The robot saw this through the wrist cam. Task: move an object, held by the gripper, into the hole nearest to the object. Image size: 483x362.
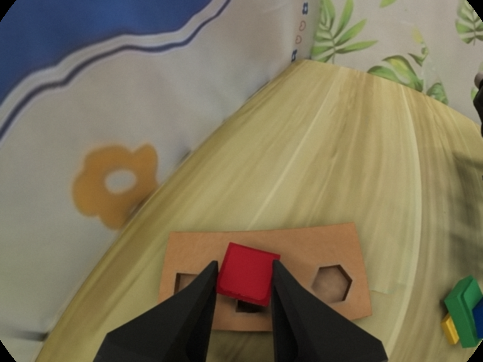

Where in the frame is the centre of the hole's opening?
[259, 290]

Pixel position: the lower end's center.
[247, 276]

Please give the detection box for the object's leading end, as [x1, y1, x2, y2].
[214, 246, 278, 306]

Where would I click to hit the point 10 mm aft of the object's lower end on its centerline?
[247, 273]

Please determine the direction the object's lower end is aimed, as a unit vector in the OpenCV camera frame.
[0.00, 0.59, 0.81]

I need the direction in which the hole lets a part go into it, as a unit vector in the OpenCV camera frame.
[0.13, 0.63, 0.76]

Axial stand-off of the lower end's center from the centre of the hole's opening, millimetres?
Hard to tell from nearly end-on: about 15 to 31 mm. A side view would settle it.

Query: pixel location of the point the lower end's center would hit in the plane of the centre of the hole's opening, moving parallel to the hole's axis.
[251, 283]

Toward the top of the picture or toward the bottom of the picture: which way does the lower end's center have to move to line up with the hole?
down

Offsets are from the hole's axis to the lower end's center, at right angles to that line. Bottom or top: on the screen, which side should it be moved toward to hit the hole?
bottom

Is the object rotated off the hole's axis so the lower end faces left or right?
left

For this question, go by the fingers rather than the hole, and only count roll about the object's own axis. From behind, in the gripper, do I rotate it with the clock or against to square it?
against

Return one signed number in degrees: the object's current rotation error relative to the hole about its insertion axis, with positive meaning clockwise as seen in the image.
15.1

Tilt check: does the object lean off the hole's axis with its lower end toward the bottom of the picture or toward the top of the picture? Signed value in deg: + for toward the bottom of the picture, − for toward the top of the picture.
-3.3
